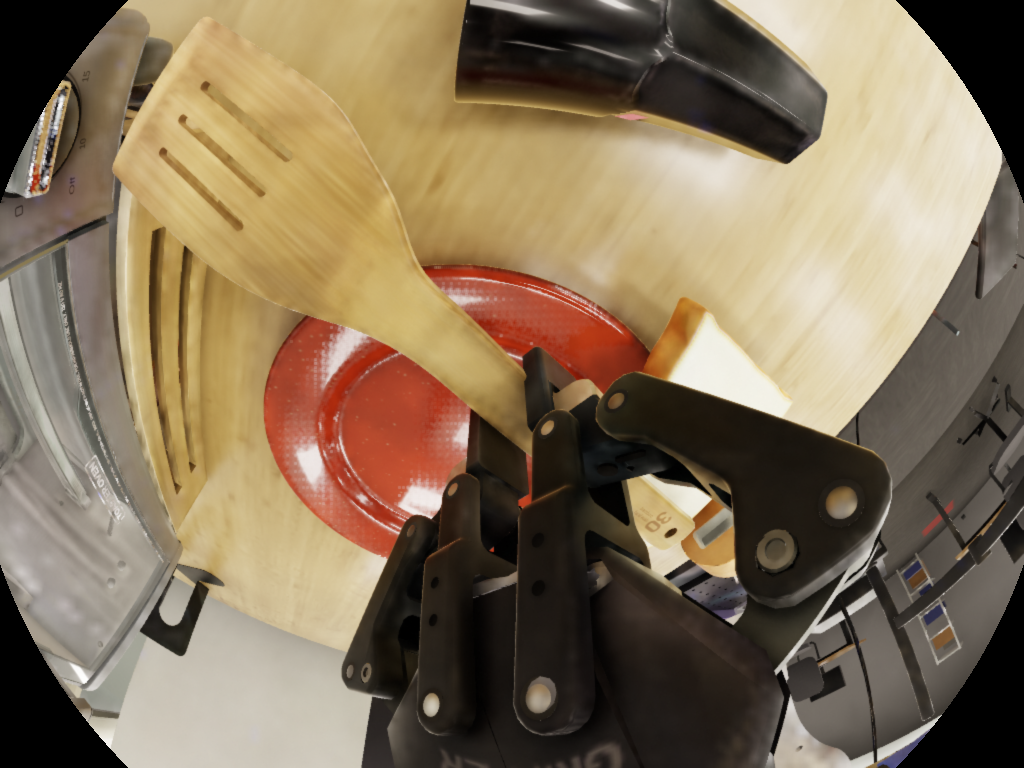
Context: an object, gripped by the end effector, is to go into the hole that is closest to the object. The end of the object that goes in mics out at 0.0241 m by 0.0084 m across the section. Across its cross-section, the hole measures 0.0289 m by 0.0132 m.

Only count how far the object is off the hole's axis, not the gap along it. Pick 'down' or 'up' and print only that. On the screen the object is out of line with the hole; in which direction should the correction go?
up
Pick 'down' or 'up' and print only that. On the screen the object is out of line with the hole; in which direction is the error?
down
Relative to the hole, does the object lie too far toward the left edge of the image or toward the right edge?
It lies too far toward the left edge.
